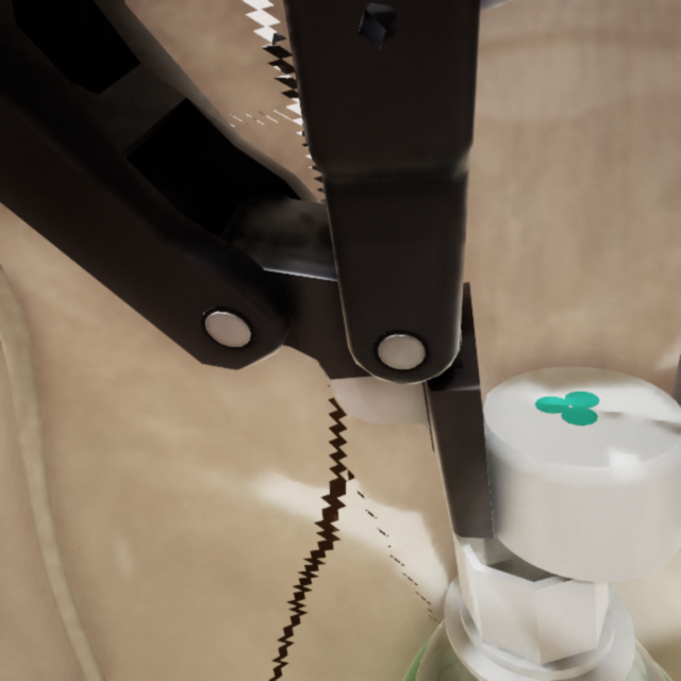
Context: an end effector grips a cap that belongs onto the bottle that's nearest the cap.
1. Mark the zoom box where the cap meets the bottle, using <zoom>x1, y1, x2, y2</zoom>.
<zoom>271, 260, 681, 670</zoom>
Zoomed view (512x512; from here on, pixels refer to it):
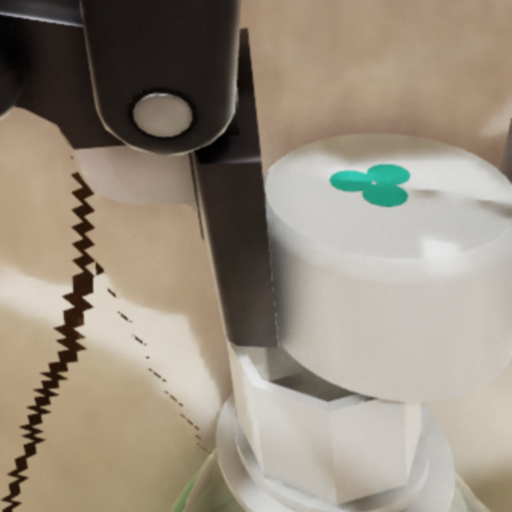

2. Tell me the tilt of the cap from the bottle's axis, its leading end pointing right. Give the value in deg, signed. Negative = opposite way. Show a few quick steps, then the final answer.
Leading end at (380, 306)
10 mm back along its center line: (381, 246)
If it were straight, that would be at (378, 243)
The difference has a component of 2.2 px right
At about 8.62 px/mm, that's 2.2 / 8.62 = 0.3 mm
Its upper end leans asin(0.3 / 10) = 2° that way, so its leading end points left
Answer: -2

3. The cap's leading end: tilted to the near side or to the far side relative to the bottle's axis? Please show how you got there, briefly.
Leading end at (380, 306)
10 mm back along its center line: (381, 246)
If it were straight, that would be at (378, 243)
The difference has a component of 3.1 px to the near side
At about 4.45 px/mm, that's 3.1 / 4.45 = 0.7 mm
Its upper end leans asin(0.7 / 10) = 4° that way, so its leading end points to the far side
Answer: Far side
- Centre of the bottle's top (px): (319, 338)
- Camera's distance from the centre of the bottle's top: 9.7 cm
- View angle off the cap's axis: 48°
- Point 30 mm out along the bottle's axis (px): (305, 138)
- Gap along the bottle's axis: 3.7 mm
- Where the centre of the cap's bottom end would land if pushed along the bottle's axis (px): (381, 329)
